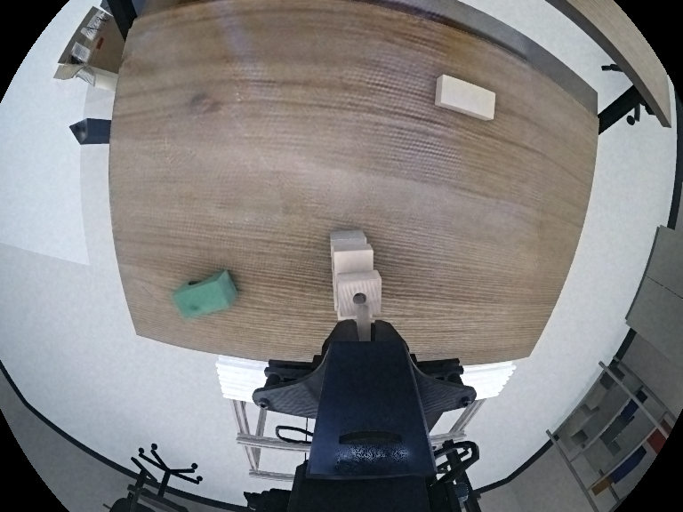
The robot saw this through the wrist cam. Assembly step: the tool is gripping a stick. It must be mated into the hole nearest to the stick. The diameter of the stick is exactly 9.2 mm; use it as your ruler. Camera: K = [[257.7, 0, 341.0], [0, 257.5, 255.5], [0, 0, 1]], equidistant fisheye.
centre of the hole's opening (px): [359, 299]
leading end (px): [363, 309]
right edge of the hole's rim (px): [366, 297]
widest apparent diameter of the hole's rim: 14 px
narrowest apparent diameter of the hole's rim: 11 px
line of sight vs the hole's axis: 31 degrees
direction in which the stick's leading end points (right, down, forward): [0.06, -0.36, 0.93]
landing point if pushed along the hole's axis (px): [362, 308]
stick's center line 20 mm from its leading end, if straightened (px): [367, 325]
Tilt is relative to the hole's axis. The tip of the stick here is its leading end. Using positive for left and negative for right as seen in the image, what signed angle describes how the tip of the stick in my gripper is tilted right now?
-7°
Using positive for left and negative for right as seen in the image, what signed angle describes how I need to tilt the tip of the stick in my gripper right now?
7°
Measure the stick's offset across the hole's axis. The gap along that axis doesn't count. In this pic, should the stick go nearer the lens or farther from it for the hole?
Nearer
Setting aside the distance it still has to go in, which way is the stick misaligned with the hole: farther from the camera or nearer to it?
Farther
